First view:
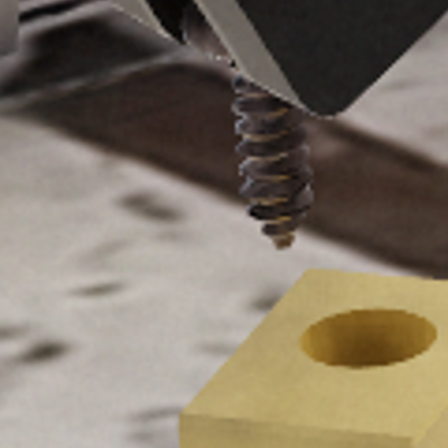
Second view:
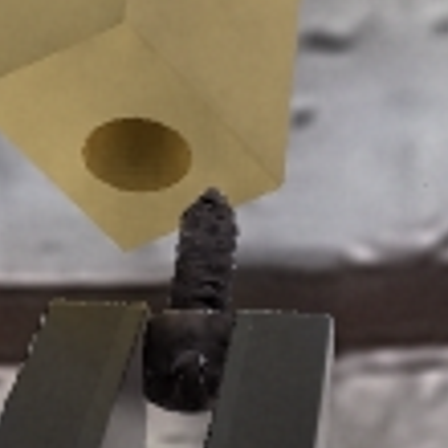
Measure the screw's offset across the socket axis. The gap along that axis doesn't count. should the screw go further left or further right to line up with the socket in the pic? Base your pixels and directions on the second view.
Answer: further left
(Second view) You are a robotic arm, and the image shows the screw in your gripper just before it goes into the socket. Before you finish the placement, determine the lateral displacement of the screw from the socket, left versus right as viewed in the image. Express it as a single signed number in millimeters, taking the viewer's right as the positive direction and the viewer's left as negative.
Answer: +5.9 mm
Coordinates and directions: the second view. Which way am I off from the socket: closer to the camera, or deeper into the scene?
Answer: Closer to the camera.
